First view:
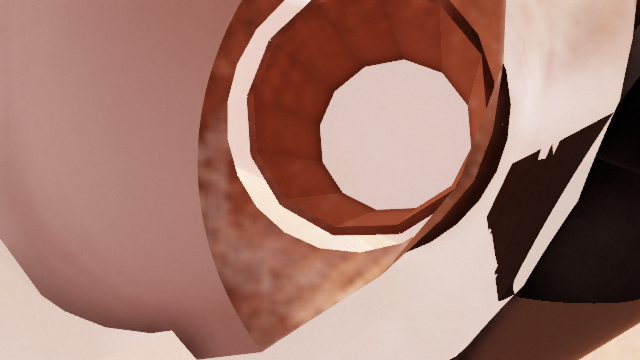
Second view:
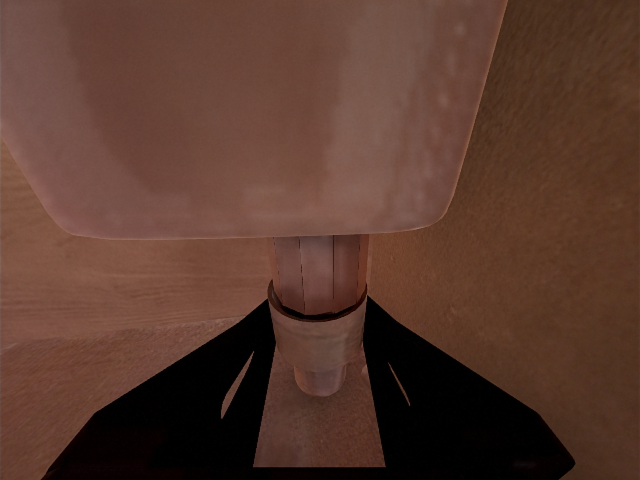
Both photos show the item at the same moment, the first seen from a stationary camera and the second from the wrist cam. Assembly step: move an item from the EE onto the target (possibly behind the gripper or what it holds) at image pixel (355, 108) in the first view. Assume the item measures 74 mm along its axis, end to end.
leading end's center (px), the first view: x=341, y=114
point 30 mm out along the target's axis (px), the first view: x=249, y=28
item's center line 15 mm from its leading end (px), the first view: x=297, y=95
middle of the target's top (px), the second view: x=319, y=282
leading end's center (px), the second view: x=317, y=283
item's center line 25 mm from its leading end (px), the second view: x=318, y=322
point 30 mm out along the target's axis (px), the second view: x=321, y=330
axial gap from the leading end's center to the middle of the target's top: 2.0 mm
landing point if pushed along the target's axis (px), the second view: x=317, y=280
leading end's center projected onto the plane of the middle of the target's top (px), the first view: x=345, y=117

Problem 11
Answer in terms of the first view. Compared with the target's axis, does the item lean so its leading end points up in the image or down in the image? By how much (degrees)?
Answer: up, 2°

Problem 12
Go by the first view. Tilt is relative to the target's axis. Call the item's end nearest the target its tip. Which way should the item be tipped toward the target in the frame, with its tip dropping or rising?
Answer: dropping

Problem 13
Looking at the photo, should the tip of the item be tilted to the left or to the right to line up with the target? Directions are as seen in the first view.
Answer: To the left.

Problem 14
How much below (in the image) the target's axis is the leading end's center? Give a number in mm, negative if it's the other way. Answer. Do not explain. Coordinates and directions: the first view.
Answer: 1.1

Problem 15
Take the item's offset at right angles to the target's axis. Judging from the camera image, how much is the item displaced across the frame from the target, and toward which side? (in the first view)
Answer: 1.7 mm toward the left

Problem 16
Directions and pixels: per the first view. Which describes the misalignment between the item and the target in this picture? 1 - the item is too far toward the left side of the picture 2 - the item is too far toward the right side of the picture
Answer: 1
